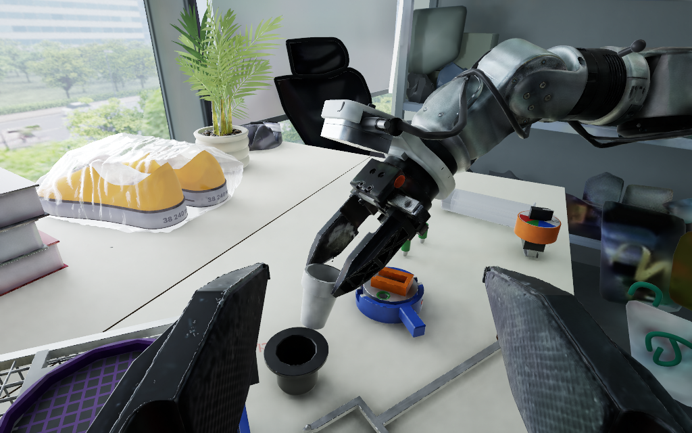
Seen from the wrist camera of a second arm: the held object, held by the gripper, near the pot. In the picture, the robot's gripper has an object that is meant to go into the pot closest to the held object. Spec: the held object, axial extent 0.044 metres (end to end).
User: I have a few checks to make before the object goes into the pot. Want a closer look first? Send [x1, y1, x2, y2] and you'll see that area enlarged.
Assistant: [250, 250, 390, 390]
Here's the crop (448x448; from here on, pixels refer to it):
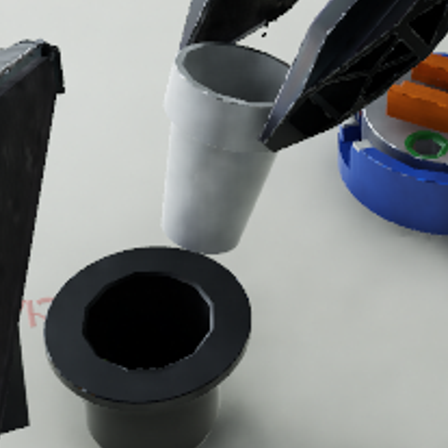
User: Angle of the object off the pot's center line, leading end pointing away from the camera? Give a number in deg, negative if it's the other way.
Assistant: -8
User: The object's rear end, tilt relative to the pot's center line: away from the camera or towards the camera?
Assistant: away
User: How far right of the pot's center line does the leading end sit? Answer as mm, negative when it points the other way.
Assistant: 13.5
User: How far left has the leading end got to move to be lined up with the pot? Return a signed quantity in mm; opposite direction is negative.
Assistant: 13.5
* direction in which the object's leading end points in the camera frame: [-0.25, 0.93, 0.27]
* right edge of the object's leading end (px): (240, 237)
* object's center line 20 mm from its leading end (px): (219, 160)
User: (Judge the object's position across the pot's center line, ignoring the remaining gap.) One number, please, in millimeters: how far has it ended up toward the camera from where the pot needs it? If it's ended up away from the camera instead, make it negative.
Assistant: -14.3 mm
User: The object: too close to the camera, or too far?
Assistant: Too far
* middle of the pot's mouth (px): (148, 318)
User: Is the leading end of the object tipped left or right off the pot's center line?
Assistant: left
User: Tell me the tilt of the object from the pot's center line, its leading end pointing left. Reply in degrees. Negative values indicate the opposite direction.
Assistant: 14
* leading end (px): (200, 231)
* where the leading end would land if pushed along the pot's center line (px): (201, 271)
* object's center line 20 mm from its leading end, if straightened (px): (199, 166)
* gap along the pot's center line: 13.2 mm
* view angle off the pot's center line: 45°
